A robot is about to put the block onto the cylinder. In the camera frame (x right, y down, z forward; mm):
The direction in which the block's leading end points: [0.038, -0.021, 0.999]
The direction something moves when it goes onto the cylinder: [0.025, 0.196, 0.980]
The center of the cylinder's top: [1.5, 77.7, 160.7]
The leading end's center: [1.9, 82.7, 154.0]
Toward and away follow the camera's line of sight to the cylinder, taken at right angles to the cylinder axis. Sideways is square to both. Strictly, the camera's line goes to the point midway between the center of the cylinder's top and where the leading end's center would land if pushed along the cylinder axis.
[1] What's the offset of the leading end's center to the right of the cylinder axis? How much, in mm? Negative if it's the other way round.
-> 1
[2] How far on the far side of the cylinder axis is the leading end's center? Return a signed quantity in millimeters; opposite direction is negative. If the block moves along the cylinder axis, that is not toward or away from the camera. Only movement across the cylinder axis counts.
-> 6
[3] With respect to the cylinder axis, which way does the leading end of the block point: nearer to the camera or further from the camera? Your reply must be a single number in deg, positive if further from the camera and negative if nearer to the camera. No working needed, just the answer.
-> -13
